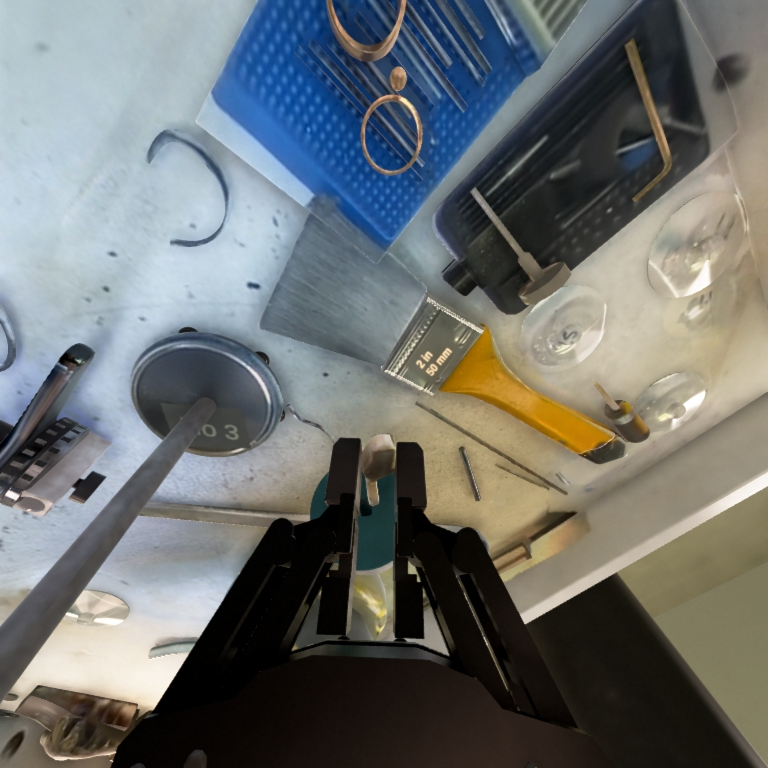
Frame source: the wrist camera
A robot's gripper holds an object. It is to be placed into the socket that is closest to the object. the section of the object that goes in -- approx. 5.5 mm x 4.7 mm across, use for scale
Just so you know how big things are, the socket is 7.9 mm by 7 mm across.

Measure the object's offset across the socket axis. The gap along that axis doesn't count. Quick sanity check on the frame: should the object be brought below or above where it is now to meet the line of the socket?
Below

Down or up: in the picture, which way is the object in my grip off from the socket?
up

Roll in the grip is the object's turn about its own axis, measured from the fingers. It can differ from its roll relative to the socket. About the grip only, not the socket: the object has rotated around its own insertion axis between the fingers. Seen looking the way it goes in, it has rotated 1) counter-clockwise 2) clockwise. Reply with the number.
1

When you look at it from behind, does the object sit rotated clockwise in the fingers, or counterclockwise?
counterclockwise

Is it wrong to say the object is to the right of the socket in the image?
No
